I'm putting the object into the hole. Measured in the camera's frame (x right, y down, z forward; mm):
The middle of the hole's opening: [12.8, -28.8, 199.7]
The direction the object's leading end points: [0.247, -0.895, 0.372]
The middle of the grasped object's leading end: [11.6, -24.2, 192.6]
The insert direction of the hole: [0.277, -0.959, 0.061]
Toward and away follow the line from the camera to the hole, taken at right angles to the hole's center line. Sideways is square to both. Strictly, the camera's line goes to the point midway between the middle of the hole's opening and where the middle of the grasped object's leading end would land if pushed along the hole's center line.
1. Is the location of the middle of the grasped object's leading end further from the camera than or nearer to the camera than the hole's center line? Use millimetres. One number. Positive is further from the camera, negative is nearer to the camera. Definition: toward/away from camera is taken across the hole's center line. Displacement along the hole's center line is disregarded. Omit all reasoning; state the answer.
-7
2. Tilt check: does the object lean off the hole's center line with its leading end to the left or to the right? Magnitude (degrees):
Left, 1.0°
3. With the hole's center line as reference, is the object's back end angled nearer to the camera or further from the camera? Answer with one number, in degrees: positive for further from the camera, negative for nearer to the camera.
-18.4
